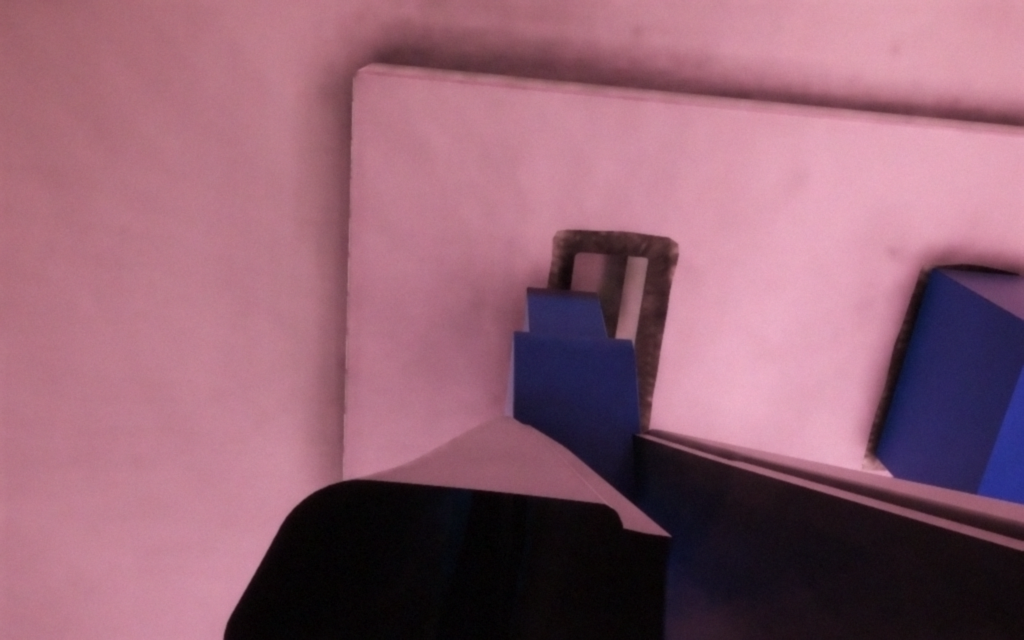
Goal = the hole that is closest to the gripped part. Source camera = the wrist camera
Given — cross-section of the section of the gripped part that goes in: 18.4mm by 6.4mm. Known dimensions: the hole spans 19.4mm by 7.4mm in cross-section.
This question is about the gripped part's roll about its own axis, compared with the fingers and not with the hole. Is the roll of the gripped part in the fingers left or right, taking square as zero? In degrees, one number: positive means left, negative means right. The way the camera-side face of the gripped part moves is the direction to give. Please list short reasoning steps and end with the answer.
Across its leading end, its midline runs from [517, 372] to [584, 377]
Square in the fingers, that would run from [517, 371] to [583, 378]
So it's rolled about 2° left
So: 2
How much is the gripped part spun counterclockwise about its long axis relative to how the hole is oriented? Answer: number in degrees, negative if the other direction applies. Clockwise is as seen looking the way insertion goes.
1
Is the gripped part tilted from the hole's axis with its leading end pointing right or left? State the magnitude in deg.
Right, 4°
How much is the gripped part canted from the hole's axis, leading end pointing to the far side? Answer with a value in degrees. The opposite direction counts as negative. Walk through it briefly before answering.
If it were straight, the gripped part would be seen about 26° from end-on
It's seen about 34° from end-on
Its tail end leans 34 - 26 = 8° to the far side, so its leading end points to the near side
So: -8
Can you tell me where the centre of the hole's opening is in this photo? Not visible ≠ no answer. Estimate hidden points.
[599, 348]
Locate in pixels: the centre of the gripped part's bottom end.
[550, 375]
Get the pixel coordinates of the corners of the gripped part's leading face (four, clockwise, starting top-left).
[526, 286], [597, 292], [571, 453], [508, 449]
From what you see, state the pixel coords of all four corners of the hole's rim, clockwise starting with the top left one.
[574, 250], [651, 257], [621, 436], [551, 431]
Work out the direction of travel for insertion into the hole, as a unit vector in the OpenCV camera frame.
[-0.04, -0.36, 0.93]
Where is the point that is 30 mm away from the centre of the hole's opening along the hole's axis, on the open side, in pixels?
[663, 532]
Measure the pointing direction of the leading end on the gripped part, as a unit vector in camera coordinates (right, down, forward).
[-0.01, -0.49, 0.87]
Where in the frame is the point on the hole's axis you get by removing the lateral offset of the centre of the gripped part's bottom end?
[604, 361]
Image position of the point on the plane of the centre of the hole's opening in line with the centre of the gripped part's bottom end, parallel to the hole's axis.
[547, 360]
